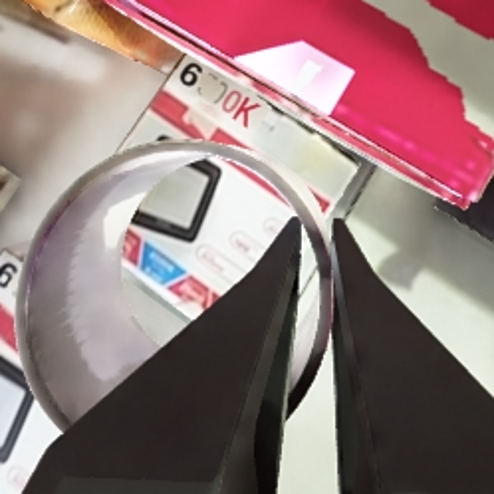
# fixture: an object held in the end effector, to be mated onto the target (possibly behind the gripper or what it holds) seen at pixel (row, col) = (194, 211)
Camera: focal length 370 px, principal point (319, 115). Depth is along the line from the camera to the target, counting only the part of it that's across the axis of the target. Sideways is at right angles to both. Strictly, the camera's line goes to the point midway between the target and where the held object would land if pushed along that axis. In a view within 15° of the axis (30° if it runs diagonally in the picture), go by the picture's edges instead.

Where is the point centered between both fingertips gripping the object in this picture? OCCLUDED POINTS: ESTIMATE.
(316, 233)

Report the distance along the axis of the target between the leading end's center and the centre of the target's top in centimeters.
Unclear at this size: probably 2.80 to 4.80 cm. A closer look would settle it.

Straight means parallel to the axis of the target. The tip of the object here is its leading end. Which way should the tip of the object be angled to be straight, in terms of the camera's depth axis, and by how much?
Toward the camera, 2.2°

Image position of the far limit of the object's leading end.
(122, 311)

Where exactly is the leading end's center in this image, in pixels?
(221, 256)

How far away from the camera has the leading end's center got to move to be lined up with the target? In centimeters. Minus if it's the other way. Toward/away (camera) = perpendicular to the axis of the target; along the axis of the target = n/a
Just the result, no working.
0.78

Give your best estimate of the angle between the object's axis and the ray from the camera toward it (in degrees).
19.4°

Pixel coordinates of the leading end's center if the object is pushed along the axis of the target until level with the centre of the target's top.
(248, 232)

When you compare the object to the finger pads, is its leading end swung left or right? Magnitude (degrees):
right, 0.2°

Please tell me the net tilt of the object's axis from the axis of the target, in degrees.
2.3°
